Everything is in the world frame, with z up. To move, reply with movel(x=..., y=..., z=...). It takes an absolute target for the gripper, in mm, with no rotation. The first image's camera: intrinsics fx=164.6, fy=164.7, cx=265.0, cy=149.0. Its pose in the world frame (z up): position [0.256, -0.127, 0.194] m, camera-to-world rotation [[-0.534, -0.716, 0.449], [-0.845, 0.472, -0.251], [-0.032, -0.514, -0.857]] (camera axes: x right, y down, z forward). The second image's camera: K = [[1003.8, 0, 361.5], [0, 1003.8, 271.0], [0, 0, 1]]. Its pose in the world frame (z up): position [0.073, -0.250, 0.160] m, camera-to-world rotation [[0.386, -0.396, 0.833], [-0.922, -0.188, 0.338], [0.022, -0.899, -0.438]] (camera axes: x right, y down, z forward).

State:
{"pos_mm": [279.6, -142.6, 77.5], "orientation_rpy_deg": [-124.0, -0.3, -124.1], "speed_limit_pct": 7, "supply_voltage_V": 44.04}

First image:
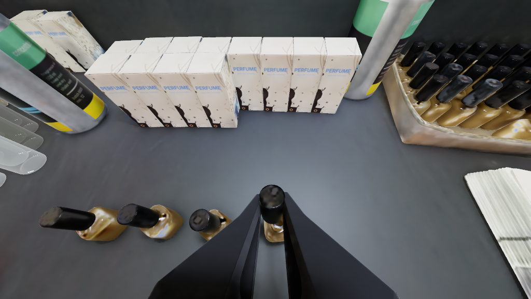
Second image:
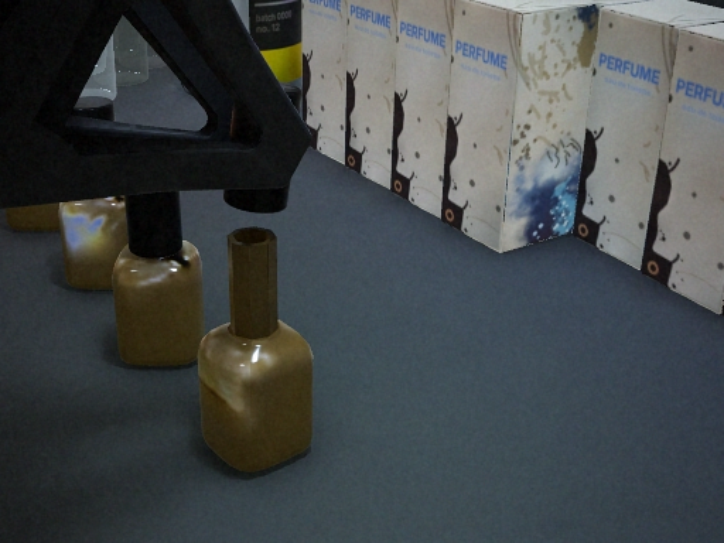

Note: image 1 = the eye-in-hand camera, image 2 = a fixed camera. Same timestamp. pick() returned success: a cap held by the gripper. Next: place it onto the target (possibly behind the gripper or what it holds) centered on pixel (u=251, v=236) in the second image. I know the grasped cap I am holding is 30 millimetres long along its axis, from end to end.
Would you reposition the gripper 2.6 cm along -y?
movel(x=279.6, y=-168.6, z=77.5)
